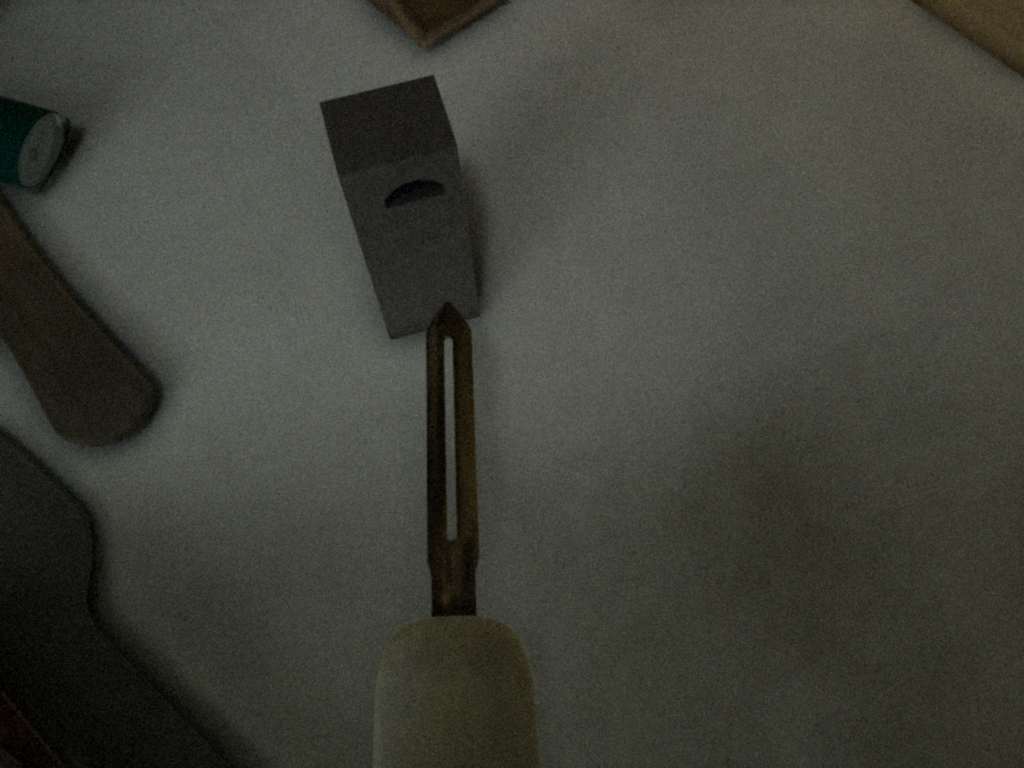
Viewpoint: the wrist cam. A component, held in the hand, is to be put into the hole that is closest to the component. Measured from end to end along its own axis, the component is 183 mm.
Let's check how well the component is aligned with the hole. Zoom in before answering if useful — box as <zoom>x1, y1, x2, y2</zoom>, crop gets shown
<zoom>280, 120, 630, 470</zoom>
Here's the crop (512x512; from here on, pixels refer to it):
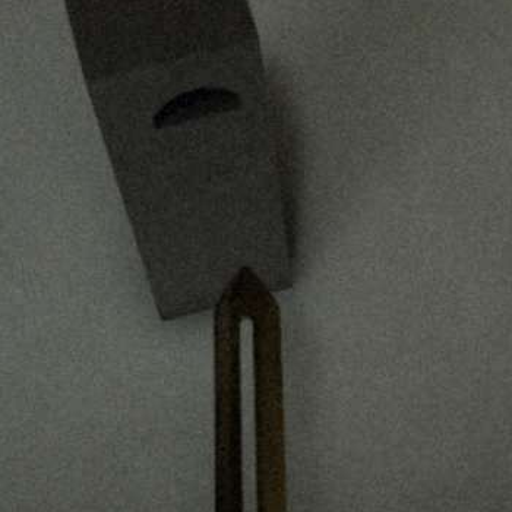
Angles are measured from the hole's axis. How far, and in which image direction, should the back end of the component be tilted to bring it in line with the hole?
13° to the right
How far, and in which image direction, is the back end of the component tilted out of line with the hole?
13° to the left
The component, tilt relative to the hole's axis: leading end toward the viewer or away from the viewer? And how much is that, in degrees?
away, 2 degrees
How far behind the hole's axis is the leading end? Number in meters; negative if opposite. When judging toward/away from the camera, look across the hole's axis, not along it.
0.0002
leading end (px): (245, 266)
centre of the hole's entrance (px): (195, 104)
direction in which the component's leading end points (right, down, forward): [-0.05, -0.89, 0.46]
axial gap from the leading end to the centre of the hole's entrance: 0.0313 m
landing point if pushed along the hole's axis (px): (197, 105)
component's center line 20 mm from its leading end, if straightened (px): (279, 381)
